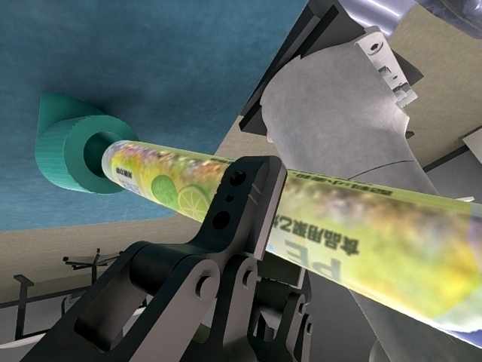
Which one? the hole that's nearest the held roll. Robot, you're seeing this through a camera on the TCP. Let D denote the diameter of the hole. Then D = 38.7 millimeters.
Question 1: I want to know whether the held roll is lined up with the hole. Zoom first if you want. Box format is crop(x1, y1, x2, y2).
crop(50, 40, 320, 310)
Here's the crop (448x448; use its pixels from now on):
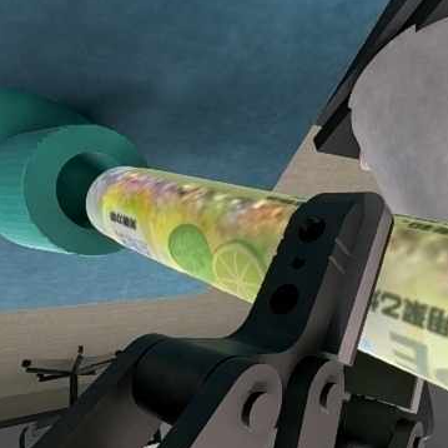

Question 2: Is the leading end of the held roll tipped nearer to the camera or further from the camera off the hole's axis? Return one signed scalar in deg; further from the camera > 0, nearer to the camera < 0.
+6

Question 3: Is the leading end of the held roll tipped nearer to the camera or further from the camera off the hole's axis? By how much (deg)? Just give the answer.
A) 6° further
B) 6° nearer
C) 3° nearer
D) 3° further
A

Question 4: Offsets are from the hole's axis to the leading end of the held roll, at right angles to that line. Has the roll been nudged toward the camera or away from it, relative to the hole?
Away from it

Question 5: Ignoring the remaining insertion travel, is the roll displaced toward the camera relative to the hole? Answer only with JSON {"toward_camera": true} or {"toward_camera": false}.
{"toward_camera": false}

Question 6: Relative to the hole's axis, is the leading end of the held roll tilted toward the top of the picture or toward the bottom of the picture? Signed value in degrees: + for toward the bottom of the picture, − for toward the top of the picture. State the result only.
-7

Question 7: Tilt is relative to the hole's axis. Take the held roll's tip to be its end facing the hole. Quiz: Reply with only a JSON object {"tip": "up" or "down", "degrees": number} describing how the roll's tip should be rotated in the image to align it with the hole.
{"tip": "down", "degrees": 7}
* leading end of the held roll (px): [123, 202]
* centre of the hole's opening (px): [97, 191]
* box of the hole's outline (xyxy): [55, 151, 133, 230]
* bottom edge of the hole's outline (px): [98, 230]
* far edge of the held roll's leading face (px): [156, 203]
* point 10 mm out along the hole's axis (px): [108, 191]
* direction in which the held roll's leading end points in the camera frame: [-0.76, -0.19, 0.63]
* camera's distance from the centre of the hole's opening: 23.3 cm
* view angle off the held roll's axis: 26°
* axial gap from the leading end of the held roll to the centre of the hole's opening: 13 mm
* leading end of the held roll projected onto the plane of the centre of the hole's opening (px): [108, 202]
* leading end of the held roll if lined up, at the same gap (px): [112, 191]
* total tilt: 10°
